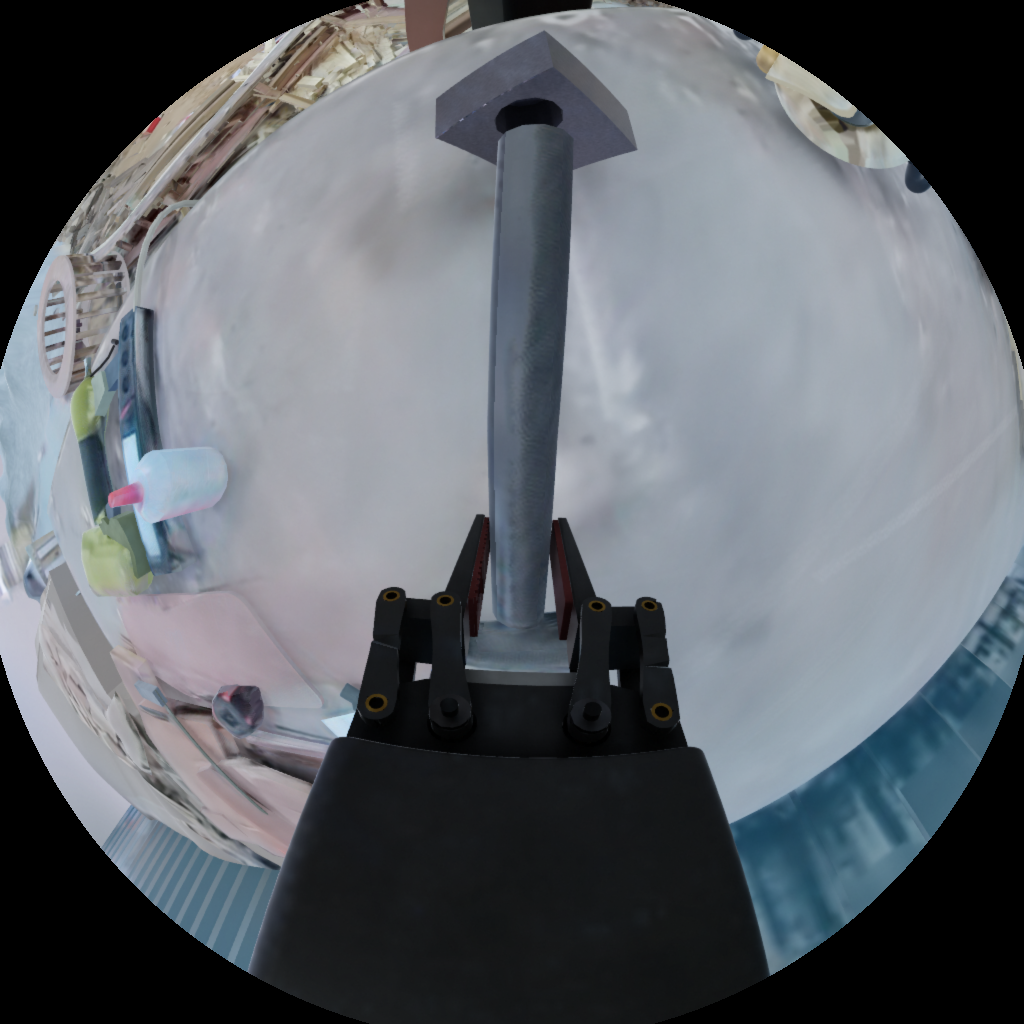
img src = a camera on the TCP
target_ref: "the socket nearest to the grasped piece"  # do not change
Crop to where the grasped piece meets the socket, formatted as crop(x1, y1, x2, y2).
crop(280, 50, 660, 430)
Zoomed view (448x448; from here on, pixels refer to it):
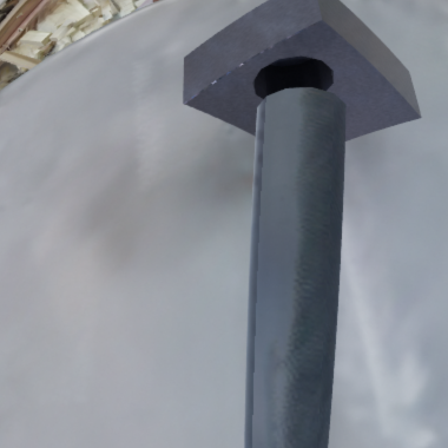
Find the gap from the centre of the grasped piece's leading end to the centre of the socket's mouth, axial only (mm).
37.3
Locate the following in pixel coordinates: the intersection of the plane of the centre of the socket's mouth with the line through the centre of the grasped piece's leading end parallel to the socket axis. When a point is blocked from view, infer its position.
[294, 56]
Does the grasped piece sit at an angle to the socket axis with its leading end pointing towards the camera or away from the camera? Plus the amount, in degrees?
6° towards
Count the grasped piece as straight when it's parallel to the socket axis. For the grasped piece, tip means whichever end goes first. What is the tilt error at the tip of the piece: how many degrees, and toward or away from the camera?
6° toward the camera
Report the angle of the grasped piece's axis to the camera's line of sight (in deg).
56
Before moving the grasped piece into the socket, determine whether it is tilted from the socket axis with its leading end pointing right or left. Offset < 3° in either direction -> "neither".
Right
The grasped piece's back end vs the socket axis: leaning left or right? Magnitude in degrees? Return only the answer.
6° left
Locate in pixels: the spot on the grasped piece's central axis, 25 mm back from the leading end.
[300, 155]
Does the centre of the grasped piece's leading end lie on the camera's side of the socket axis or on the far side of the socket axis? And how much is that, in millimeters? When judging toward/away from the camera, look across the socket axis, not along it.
19.1 mm to the camera's side
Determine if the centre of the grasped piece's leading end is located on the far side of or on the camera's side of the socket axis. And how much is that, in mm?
19.1 mm to the camera's side
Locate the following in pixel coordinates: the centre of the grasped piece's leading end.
[301, 109]
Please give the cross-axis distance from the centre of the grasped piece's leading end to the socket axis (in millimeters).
19.2
